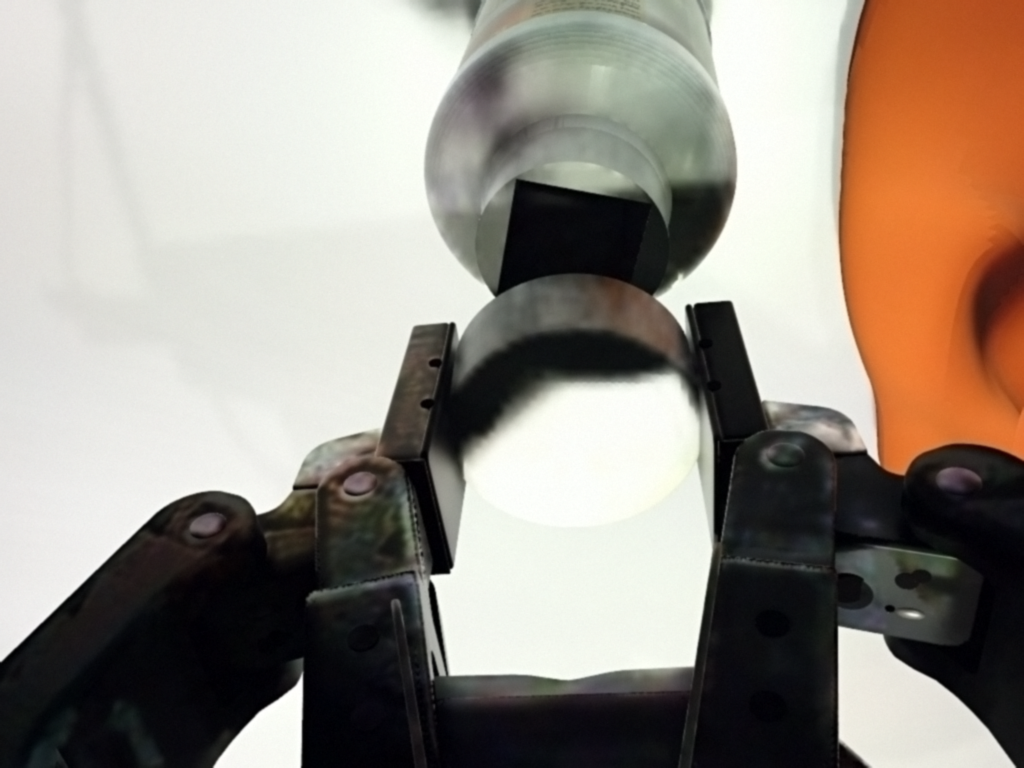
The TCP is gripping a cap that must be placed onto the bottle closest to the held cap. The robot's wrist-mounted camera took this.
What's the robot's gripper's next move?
Swing the cap's tail end 4 degrees left, pivoting on its leading end. Shift the cap 0.002 m left and 0.019 m toward the camera. Then push it straight on.
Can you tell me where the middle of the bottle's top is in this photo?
(571, 252)
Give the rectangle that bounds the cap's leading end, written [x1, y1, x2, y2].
[453, 274, 692, 465]
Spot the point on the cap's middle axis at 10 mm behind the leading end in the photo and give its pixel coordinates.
(573, 415)
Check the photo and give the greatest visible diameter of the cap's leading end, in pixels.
239 px
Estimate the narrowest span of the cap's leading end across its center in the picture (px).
191 px
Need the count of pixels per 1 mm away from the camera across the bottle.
5.5
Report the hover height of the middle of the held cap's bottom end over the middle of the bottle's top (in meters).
0.008 m
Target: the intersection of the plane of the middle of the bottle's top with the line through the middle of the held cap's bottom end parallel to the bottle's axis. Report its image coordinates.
(574, 348)
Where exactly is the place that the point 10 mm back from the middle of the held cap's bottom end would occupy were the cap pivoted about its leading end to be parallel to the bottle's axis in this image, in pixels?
(569, 416)
